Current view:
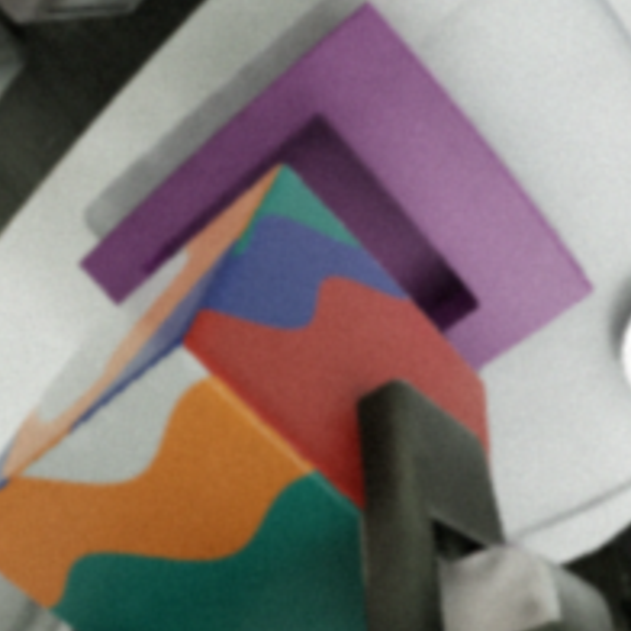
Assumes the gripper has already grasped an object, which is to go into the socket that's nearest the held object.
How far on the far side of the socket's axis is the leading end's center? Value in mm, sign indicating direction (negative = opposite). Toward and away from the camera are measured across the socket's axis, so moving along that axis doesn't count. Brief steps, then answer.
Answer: Leading end at [279, 359], socket at [306, 285]
Gap along the axis ≈ 46.3 mm
Pushed straight in, it lands at [309, 270]
Its miss has a component of 15.5 px towards the camera
Scale that way ≈ 3.68 px/mm
Offset = 15.5 / 3.68 = 4.2 mm
=> -4.2

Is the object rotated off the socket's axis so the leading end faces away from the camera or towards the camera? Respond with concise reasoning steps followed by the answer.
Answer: Leading end at [279, 359]
50 mm back along its center line: [212, 556]
If it were straight, that would be at [219, 534]
The difference has a component of 23.7 px away from the camera
At about 5.02 px/mm, that's 23.7 / 5.02 = 4.7 mm
Its back end leans asin(4.7 / 50) = 5° that way, so its leading end points towards the camera
=> Towards

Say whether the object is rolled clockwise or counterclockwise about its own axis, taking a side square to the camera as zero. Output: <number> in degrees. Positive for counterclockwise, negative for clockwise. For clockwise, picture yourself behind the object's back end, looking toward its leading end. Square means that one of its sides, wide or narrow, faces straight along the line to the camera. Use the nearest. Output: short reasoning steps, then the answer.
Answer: Across its leading end, its midline runs from [173, 255] to [373, 451]
Square to the camera, that would run from [141, 311] to [418, 405]
So it's rolled about 31° clockwise
=> -31

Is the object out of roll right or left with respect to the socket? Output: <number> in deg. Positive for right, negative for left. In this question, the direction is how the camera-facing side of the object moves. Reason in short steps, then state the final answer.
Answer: Across its leading end, its midline runs from [173, 255] to [373, 451]
Matched to the socket, that would run from [175, 253] to [372, 452]
So it's rolled about 1° left
=> -1
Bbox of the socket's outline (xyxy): [139, 110, 481, 431]
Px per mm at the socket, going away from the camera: 3.6
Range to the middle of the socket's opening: 18.4 cm
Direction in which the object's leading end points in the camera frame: [0.17, -0.49, 0.86]
